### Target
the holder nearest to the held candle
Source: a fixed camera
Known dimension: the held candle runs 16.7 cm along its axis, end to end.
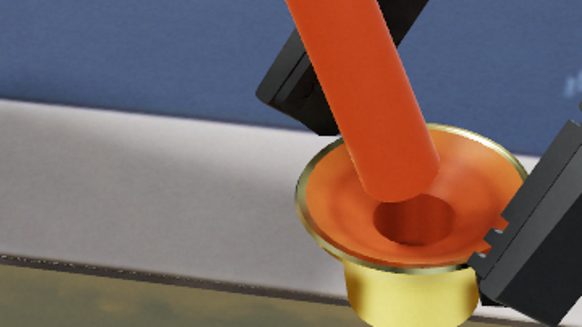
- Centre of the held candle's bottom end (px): (403, 179)
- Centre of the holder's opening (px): (415, 192)
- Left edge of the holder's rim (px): (309, 189)
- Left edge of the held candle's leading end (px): (365, 188)
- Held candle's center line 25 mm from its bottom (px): (346, 37)
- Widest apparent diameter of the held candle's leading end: 81 px
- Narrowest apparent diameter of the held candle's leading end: 45 px
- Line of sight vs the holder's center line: 52°
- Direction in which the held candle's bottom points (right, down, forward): [0.36, 0.79, 0.49]
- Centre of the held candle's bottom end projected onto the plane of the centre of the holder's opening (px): (403, 206)

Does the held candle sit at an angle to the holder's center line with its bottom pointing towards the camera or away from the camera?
Towards

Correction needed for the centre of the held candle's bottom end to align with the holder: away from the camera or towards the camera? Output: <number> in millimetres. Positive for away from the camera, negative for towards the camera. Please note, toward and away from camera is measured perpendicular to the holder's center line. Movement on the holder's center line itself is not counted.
3.5

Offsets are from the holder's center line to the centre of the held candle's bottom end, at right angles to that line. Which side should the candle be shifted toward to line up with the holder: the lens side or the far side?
the far side

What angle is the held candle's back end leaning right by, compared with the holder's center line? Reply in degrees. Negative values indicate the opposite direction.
-19

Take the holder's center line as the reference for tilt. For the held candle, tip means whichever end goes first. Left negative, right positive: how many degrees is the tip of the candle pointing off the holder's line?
19°
